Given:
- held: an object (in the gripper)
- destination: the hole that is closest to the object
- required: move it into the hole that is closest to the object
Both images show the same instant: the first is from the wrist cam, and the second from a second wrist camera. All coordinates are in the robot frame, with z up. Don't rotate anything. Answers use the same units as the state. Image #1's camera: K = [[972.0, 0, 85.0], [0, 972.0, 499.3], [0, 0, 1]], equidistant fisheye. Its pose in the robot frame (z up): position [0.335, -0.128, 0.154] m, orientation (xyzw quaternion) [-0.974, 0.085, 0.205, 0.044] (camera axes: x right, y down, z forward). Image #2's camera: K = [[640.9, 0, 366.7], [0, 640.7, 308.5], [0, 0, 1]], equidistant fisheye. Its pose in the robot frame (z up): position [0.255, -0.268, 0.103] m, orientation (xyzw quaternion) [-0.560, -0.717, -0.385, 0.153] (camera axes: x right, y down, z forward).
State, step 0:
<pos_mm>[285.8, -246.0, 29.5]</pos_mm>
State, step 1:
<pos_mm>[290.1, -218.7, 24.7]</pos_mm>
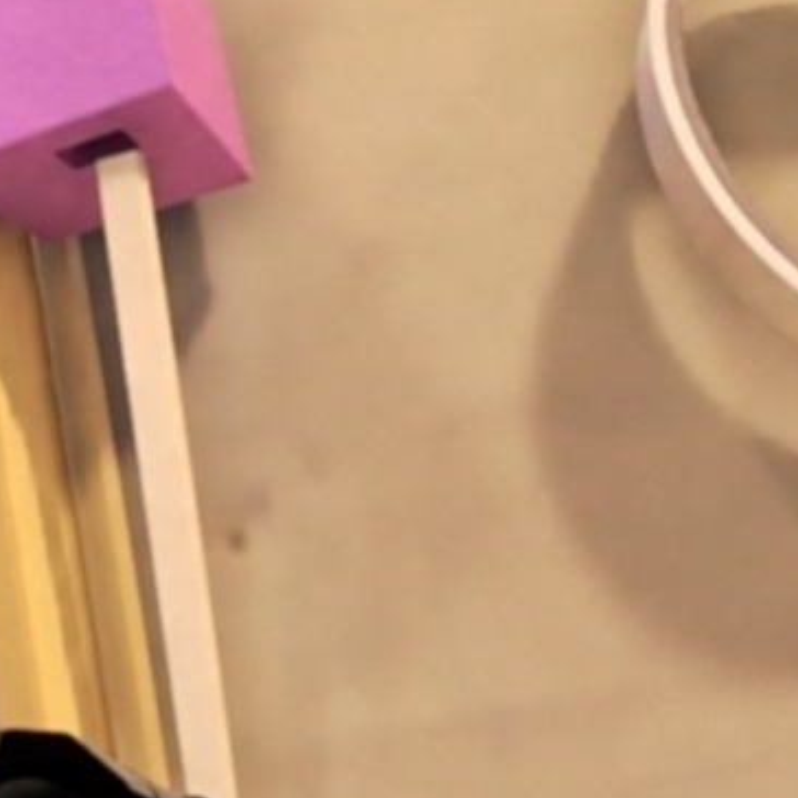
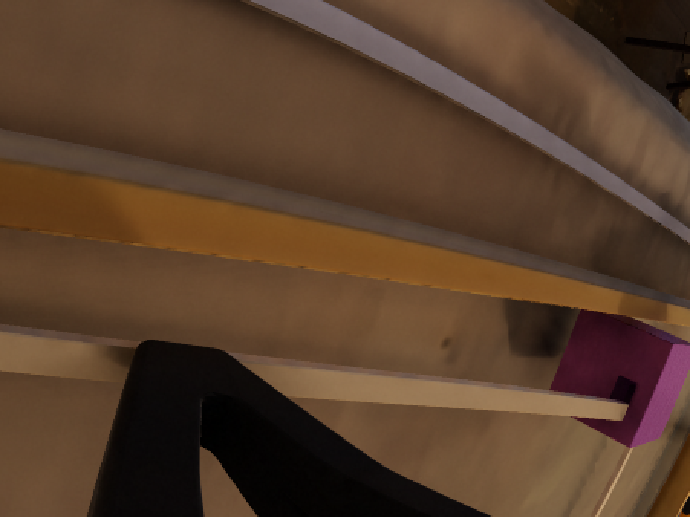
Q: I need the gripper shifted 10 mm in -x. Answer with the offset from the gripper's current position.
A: [-10.0, 0.0, 0.0]
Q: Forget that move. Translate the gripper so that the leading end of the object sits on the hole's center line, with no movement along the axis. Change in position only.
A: [-4.2, 0.0, -3.6]
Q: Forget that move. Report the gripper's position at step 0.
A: [285.8, -246.0, 29.5]
